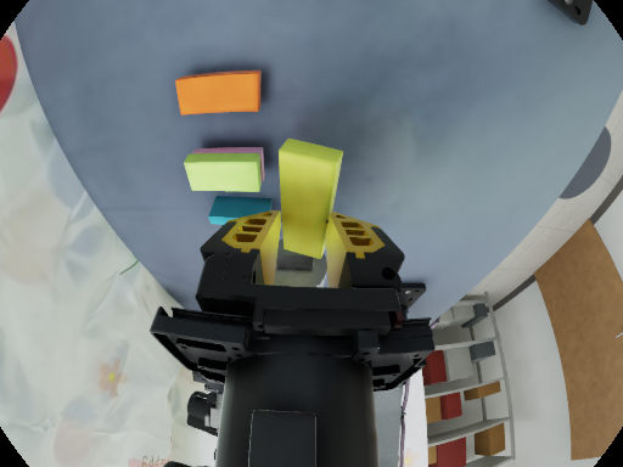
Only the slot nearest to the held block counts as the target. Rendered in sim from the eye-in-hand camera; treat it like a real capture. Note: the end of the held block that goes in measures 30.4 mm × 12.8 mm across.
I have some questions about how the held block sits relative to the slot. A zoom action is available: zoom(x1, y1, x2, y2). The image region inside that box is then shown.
zoom(210, 100, 400, 290)
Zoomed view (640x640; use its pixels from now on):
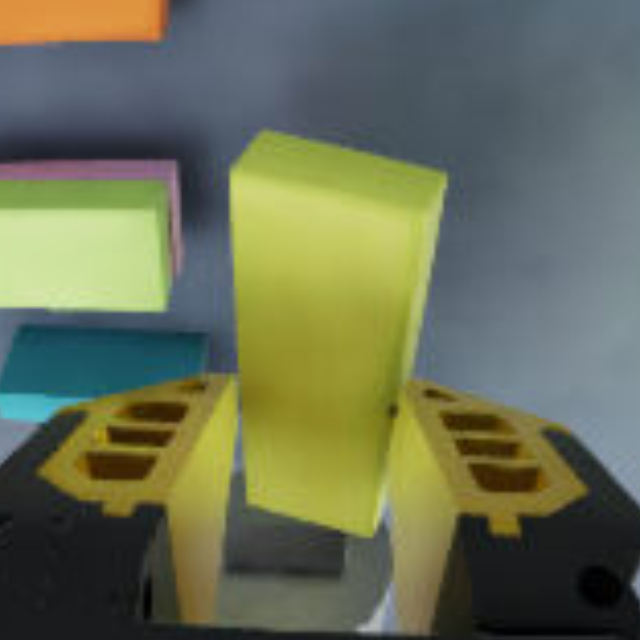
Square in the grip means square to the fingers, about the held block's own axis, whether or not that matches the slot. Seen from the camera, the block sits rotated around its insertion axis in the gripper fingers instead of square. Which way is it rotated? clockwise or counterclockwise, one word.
clockwise
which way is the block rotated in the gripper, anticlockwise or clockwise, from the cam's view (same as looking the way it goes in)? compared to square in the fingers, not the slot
clockwise
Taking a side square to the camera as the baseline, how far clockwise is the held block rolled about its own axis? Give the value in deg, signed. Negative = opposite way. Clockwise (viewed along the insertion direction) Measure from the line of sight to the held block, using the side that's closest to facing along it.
15.7
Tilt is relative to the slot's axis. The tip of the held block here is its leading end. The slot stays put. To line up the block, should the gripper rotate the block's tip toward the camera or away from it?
Rotate the tip 4.1° toward the camera.
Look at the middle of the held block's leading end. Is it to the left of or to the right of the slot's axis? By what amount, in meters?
Right, 0.0080 m
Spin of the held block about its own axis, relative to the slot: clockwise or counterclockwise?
Clockwise
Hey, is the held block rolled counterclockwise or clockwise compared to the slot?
Clockwise
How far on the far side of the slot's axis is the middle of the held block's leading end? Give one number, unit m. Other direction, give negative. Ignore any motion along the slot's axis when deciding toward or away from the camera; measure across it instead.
0.0004
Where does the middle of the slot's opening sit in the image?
(281, 551)
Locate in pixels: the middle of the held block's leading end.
(317, 502)
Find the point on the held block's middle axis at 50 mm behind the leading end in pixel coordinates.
(326, 360)
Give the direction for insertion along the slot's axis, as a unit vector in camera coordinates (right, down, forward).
[-0.07, 0.63, 0.78]
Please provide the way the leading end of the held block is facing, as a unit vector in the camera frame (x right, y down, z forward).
[-0.06, 0.57, 0.82]
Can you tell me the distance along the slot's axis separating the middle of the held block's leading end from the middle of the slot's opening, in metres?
0.0217 m
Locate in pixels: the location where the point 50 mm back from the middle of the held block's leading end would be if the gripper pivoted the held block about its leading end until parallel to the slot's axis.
(330, 346)
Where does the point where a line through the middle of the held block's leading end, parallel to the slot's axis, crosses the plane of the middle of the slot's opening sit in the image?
(313, 552)
